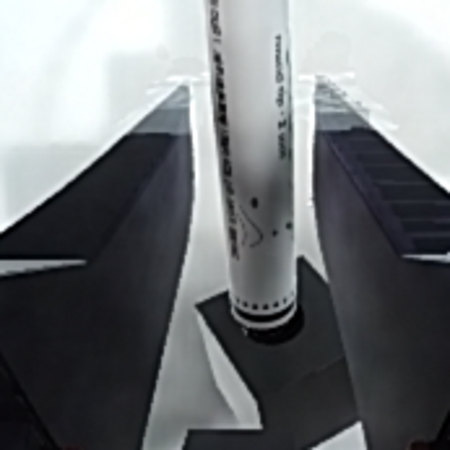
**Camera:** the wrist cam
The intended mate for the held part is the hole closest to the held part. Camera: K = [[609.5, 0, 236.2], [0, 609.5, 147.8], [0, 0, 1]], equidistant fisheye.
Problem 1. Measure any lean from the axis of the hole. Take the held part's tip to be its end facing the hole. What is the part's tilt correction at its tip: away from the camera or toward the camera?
The tip needs 4° away from the camera.
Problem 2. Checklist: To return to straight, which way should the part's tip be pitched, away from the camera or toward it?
The tip should be pitched 4° away from the camera.
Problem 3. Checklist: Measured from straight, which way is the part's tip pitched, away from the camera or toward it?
The tip is pitched 4° toward the camera.
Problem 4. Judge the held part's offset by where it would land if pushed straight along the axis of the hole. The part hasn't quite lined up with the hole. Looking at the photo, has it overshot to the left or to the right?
It has overshot to the left.
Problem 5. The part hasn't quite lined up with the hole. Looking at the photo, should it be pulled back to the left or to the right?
It should be pulled back to the right.
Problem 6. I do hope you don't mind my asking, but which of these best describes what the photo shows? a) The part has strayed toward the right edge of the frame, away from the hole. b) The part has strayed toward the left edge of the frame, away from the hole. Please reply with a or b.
b
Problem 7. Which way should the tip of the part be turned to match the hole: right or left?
Right
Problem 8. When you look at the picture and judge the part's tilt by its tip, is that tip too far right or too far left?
The tip is too far left.
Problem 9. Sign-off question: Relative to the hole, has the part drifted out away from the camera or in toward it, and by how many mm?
In toward the camera, 8.7 mm
